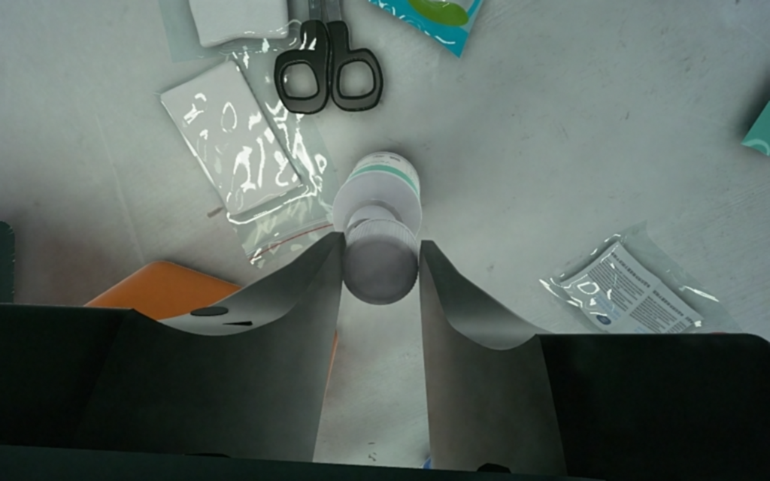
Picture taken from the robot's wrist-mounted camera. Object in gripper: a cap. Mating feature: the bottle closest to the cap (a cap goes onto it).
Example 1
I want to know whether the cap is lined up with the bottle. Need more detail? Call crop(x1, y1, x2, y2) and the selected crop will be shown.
crop(330, 190, 480, 340)
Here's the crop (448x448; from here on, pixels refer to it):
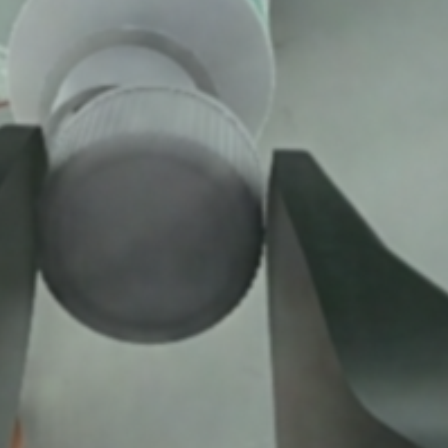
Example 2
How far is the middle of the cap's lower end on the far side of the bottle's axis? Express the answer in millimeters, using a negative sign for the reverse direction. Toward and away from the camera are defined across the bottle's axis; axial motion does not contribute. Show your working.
Leading end at (155, 184), bottle at (117, 161)
Gap along the axis ≈ 12.4 mm
Pushed straight on, it lands at (161, 149)
Its miss has a component of 21.1 px toward the camera
Scale that way ≈ 6.58 px/mm
Offset = 21.1 / 6.58 = 3.2 mm
Answer: -3.2
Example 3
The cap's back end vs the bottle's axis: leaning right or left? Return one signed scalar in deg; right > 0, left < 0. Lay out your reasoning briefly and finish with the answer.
Leading end at (155, 184)
20 mm back along its center line: (146, 243)
If it were straight, that would be at (143, 251)
The difference has a component of 1.4 px right
At about 8.61 px/mm, that's 1.4 / 8.61 = 0.2 mm
Its back end leans asin(0.2 / 20) = 1° that way, so its leading end points left
Answer: 1
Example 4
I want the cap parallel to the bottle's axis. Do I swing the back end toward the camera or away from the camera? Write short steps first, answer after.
If it were straight, the cap would be seen about 23° from end-on
It's seen about 20° from end-on
Its back end leans 23 - 20 = 3° toward the camera, so its leading end points away from the camera
Answer: Away
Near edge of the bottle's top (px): (133, 85)
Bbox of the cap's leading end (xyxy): [48, 80, 262, 282]
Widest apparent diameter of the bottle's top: 162 px
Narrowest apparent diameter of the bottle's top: 147 px
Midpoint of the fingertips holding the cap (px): (150, 119)
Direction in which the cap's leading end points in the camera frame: [0.04, -0.32, 0.95]
